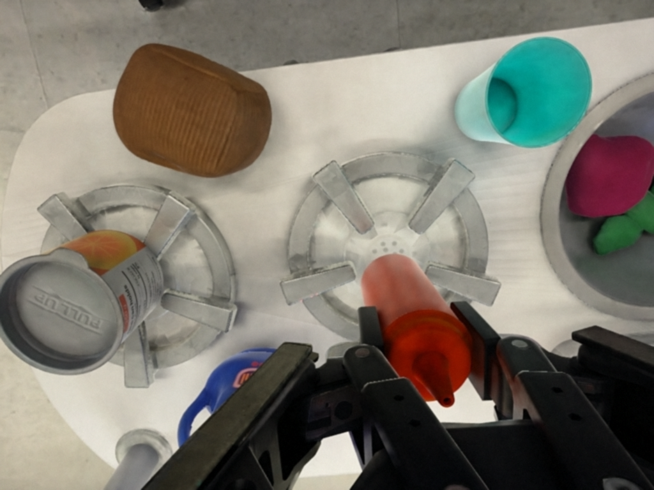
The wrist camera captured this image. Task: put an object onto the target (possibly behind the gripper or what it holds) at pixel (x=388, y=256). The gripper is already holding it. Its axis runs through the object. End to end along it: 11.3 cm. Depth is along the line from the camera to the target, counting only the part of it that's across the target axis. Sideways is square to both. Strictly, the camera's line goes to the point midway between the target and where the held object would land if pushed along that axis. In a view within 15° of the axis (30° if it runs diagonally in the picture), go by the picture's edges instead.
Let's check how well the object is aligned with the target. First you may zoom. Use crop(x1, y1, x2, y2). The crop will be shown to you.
crop(240, 200, 530, 490)
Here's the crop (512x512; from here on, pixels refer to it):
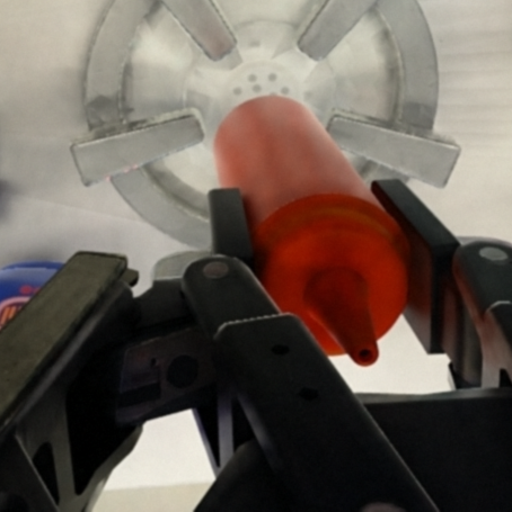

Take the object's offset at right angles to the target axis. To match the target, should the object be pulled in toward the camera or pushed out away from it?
Pulled in

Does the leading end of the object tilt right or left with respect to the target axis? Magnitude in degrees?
0°

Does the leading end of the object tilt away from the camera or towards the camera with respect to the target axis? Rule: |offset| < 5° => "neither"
neither

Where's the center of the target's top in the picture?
(261, 99)

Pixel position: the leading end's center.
(268, 148)

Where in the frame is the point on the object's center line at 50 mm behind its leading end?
(296, 209)

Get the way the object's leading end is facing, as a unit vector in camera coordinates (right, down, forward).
[0.02, -0.21, 0.98]

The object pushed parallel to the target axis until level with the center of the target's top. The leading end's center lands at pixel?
(255, 116)
